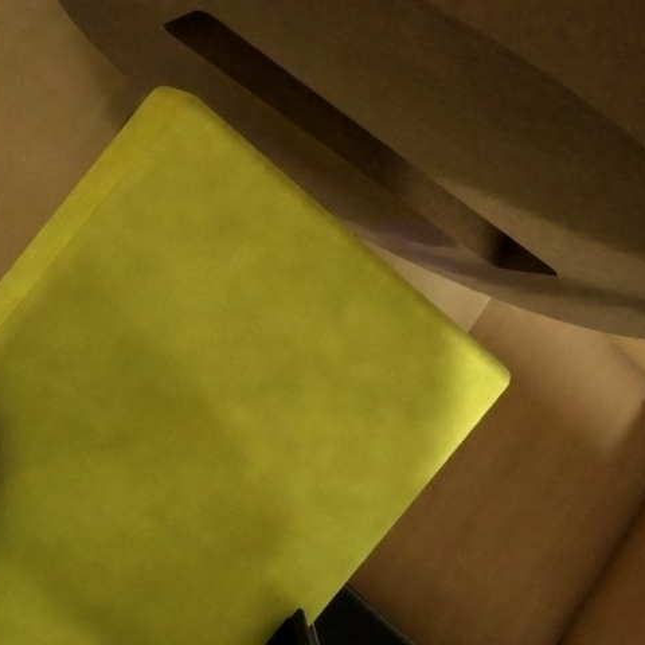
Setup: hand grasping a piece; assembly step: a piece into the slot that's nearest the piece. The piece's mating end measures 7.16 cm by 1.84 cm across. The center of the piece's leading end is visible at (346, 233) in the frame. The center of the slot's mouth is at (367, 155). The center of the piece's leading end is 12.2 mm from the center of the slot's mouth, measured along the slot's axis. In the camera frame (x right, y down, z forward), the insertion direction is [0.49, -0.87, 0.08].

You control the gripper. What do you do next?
Tilt the piece's tail end 10° to the right and 7° toward the viewer, pivoting on its leading end. Move the piece 3 mm to the left. Then slide it straight in.
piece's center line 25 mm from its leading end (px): (244, 359)
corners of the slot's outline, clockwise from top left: (158, 25), (202, 8), (565, 277), (494, 267)
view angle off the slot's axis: 75°
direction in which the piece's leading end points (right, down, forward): [0.63, -0.78, -0.04]
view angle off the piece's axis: 85°
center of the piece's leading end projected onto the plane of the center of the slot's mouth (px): (385, 164)
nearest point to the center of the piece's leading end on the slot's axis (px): (329, 223)
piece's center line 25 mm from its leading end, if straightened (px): (266, 374)
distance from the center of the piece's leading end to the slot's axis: 3 mm
